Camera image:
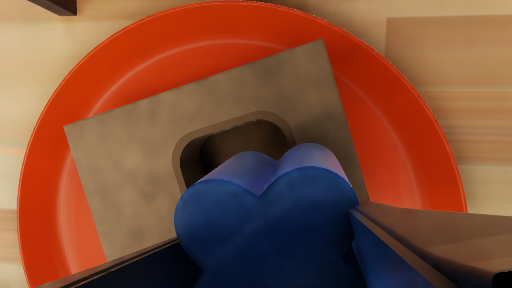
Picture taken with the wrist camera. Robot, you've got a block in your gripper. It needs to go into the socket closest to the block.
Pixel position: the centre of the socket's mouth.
(240, 182)
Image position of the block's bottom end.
(283, 204)
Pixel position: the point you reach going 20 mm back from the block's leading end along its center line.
(278, 228)
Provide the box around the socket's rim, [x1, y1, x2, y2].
[172, 111, 311, 249]
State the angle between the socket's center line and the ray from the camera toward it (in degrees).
16
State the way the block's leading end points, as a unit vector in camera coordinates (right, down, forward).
[0.15, -0.11, 0.98]
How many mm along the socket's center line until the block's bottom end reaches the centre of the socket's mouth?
5.4 mm
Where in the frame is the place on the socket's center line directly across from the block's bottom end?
(237, 186)
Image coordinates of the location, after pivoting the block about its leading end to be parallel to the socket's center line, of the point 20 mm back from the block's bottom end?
(278, 226)
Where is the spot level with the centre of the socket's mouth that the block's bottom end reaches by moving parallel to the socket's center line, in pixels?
(284, 200)
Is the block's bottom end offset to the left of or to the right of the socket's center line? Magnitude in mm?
14.4 mm right
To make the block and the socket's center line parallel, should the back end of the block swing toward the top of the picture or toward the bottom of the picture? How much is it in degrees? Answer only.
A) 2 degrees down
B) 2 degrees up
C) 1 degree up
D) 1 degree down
B
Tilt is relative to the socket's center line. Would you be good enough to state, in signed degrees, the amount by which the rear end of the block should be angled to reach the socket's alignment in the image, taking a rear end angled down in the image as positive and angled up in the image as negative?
-2°
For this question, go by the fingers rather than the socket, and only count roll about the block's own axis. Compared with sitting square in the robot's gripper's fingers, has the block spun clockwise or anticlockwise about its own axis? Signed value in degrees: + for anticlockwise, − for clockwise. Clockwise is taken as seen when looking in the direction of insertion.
-6
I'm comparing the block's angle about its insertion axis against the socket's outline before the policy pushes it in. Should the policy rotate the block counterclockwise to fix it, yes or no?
Yes.
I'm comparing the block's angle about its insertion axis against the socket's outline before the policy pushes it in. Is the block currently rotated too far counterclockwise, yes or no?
No.
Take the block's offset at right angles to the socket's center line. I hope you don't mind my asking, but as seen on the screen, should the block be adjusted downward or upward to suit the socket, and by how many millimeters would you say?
Upward, 5.3 mm
